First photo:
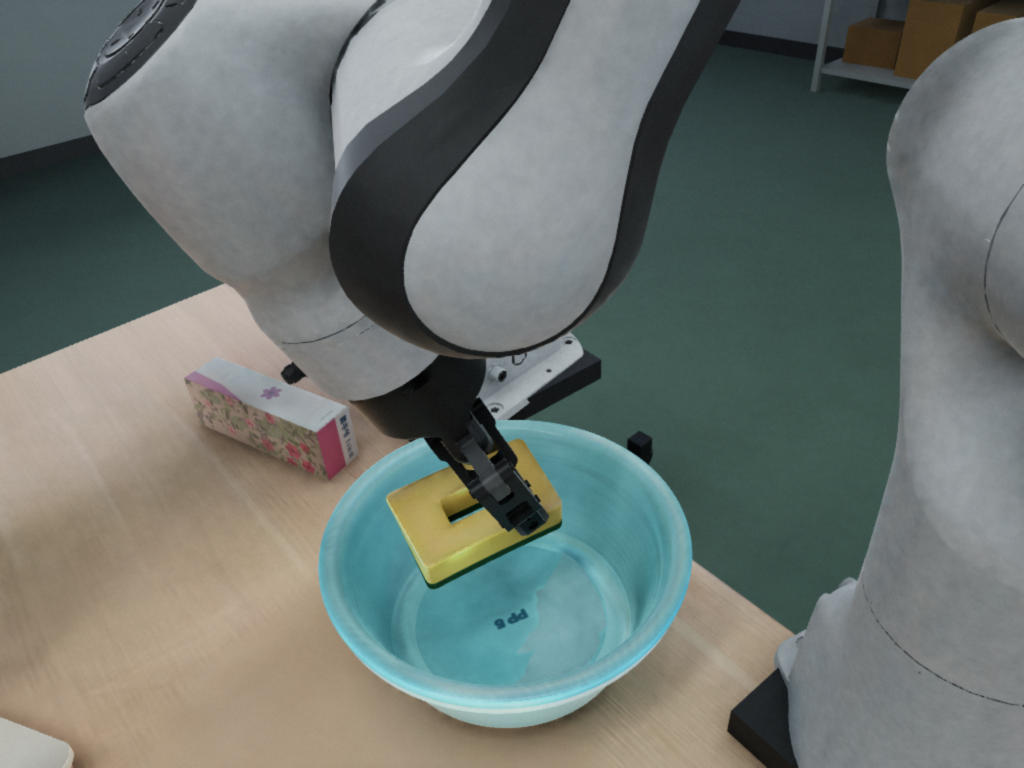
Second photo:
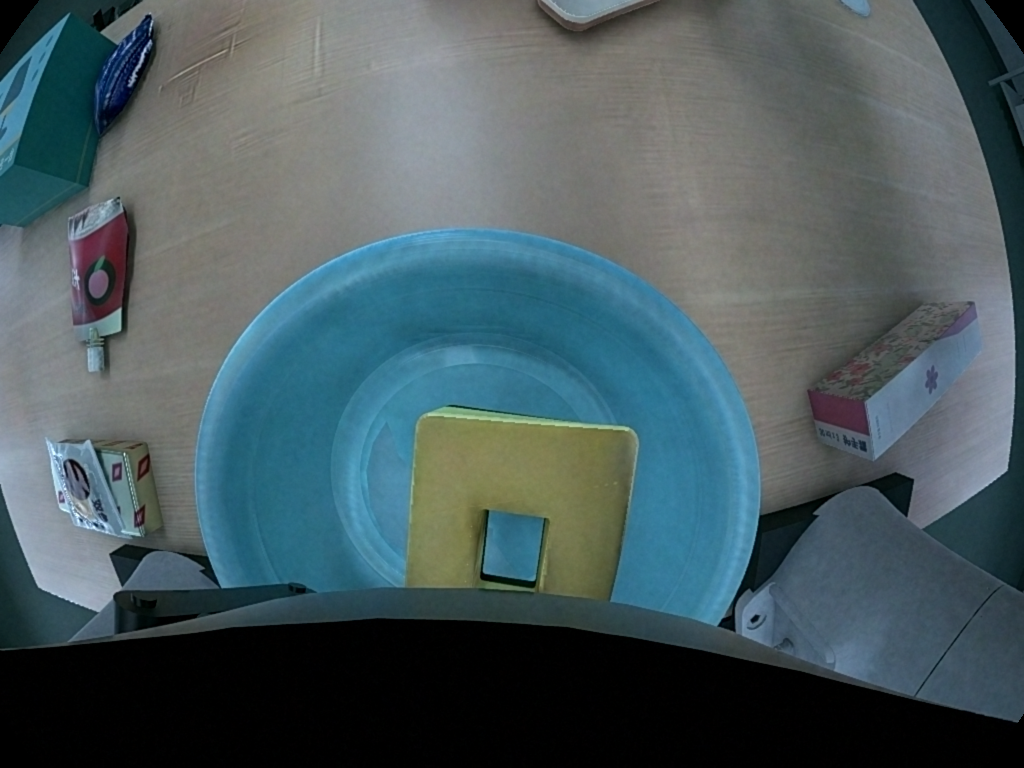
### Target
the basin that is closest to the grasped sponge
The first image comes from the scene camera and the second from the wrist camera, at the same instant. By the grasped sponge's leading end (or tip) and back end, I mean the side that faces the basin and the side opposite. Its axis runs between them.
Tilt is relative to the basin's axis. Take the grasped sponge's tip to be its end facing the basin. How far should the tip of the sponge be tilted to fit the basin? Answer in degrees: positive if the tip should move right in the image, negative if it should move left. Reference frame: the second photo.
-6°

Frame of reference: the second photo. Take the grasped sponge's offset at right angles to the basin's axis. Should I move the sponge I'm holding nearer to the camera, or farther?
I should move it farther.

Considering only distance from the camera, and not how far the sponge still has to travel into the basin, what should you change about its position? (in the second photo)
Move it farther from the camera

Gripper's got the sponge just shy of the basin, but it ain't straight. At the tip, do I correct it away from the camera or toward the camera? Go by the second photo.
Toward

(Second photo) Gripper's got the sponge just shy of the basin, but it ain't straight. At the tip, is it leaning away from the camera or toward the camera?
Away

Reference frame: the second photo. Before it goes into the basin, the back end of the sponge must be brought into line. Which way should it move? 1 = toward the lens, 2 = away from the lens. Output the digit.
2

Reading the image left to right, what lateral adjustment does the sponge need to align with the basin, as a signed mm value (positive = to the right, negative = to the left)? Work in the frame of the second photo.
-18.0 mm
